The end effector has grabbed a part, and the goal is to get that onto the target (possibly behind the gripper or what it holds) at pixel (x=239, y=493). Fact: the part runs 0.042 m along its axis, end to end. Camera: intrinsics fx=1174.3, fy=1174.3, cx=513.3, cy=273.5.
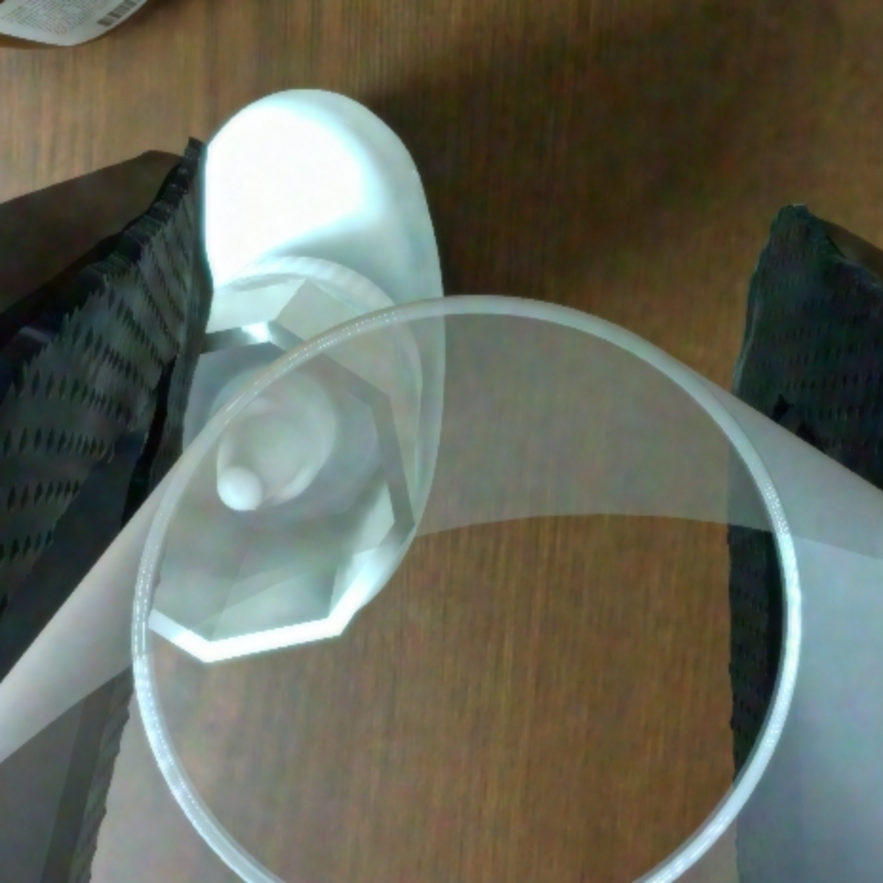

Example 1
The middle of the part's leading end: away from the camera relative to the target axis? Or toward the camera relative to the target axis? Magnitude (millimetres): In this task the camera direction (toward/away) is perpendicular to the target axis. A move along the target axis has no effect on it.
toward, 6.0 mm
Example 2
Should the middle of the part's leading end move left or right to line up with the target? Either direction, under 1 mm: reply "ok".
left
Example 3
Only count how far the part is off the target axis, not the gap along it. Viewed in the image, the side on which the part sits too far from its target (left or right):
Right
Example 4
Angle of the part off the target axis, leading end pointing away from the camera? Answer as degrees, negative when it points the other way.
3
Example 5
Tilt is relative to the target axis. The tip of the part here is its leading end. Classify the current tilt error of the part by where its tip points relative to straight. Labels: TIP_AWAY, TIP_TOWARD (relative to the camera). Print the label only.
TIP_AWAY
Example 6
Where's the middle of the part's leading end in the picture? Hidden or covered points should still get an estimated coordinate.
(475, 628)
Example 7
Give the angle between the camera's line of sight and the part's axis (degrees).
21 degrees
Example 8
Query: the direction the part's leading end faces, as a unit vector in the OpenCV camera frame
[-0.09, -0.06, 0.99]
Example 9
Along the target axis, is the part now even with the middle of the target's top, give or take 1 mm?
no
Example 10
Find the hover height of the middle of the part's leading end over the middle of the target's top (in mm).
31.7 mm
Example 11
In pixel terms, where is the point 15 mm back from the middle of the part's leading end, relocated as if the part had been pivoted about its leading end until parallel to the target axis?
(498, 810)
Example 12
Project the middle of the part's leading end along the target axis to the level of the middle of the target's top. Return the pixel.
(453, 451)
